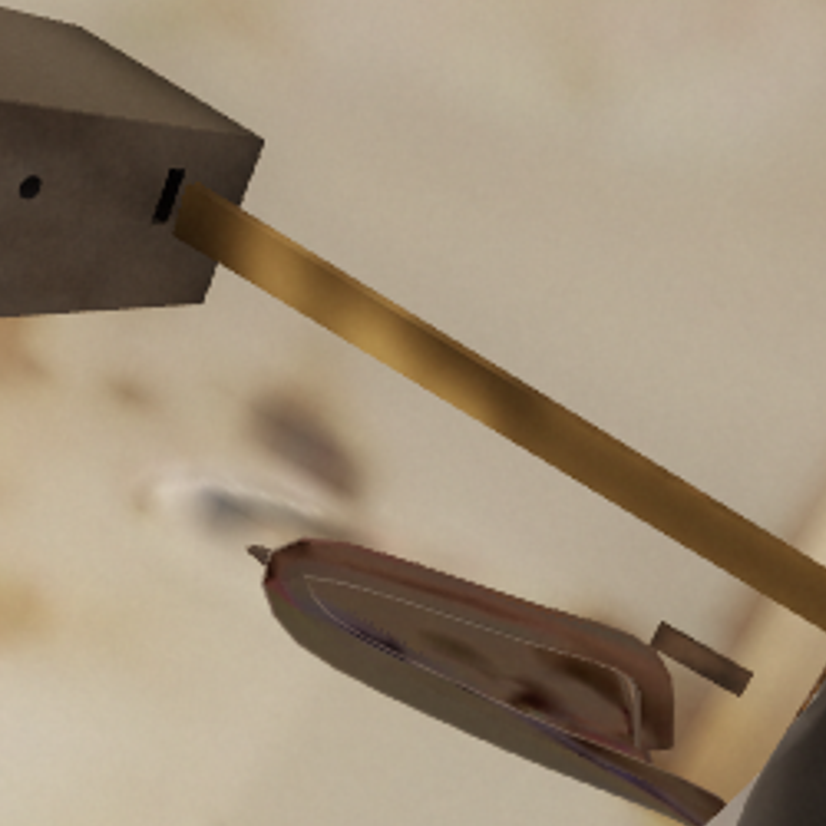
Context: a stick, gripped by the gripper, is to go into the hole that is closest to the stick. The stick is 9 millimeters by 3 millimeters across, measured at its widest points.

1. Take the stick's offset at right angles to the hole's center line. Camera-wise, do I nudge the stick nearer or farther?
farther
